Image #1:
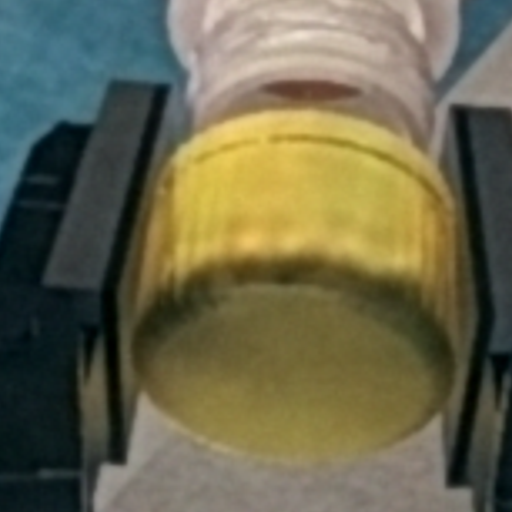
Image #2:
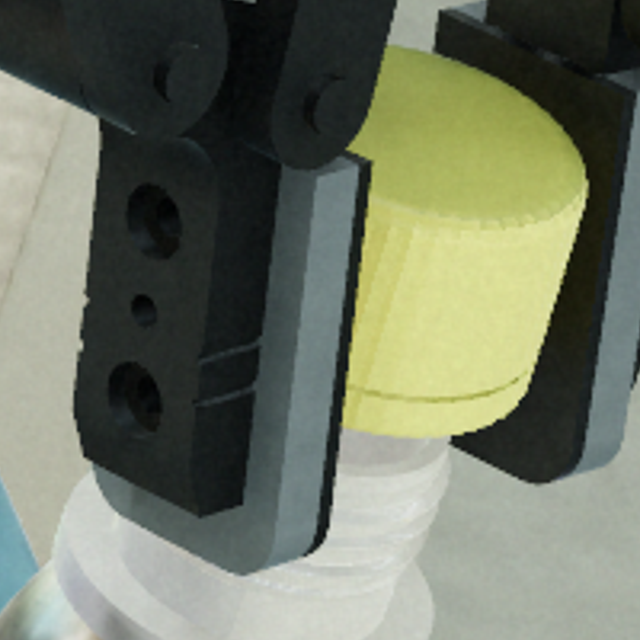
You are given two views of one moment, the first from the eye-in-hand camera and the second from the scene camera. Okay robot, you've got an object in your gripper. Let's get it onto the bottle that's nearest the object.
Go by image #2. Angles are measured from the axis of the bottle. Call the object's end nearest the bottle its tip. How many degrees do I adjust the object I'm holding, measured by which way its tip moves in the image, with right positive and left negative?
-2.5°

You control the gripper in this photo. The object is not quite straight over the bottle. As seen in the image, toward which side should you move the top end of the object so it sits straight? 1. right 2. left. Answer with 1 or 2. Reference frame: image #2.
1

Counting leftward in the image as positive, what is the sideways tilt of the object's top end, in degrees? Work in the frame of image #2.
2.5°

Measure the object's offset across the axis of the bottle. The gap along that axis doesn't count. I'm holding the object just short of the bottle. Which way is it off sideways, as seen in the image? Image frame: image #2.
Right.

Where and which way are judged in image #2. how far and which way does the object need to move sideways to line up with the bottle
2 mm left

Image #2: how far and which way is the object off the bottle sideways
2 mm right

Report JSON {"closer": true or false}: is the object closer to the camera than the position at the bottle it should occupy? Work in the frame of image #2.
{"closer": true}
